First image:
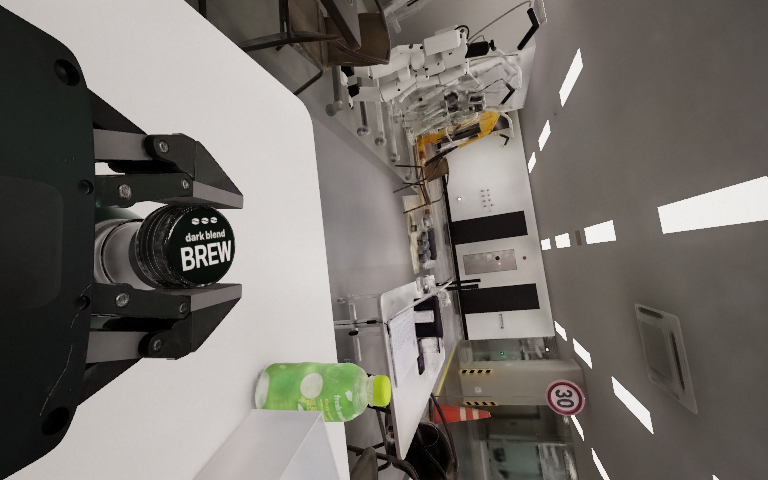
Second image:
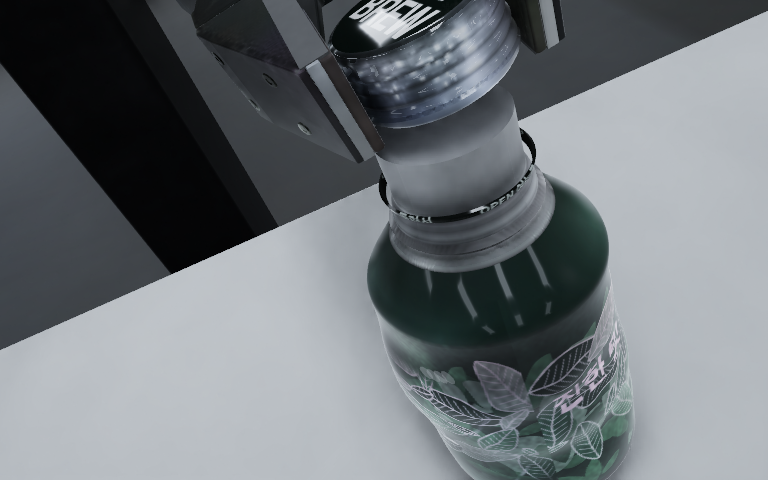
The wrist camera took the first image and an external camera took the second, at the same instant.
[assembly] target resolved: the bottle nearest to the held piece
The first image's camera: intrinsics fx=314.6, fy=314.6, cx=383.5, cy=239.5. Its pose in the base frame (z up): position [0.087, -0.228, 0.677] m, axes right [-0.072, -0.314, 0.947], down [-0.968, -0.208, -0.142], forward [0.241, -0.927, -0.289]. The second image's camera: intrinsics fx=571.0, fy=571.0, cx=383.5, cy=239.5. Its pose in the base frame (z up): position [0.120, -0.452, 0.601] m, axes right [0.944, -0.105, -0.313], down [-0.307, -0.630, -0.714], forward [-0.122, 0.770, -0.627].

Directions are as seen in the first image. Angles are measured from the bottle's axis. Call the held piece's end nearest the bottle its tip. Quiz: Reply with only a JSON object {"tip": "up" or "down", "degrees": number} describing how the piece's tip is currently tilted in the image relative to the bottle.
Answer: {"tip": "up", "degrees": 7.6}
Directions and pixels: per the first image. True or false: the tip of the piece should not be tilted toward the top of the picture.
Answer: True
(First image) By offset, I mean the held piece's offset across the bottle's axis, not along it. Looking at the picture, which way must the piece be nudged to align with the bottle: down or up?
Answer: Down
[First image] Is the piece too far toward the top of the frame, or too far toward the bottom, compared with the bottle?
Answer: Too far toward the top
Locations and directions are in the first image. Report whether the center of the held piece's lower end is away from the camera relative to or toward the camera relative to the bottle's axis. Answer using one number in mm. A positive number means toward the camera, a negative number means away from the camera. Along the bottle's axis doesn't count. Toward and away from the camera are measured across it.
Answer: 1.7
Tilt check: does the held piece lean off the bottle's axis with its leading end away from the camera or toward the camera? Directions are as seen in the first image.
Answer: away
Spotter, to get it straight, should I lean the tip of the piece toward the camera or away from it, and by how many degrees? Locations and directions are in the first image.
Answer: Toward the camera, 2.1°
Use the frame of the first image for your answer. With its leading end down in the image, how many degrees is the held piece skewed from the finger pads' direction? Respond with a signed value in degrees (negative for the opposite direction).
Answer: 0.3
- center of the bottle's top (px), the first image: (166, 254)
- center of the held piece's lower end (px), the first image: (176, 245)
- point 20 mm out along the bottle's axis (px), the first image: (198, 248)
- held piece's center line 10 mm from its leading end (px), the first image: (192, 245)
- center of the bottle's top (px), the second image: (440, 120)
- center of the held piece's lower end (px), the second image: (438, 76)
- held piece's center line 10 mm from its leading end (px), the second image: (420, 36)
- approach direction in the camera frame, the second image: [0.31, 0.71, 0.63]
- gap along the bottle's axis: 9.2 mm
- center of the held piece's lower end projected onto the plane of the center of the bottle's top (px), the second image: (448, 111)
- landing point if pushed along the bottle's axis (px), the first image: (161, 248)
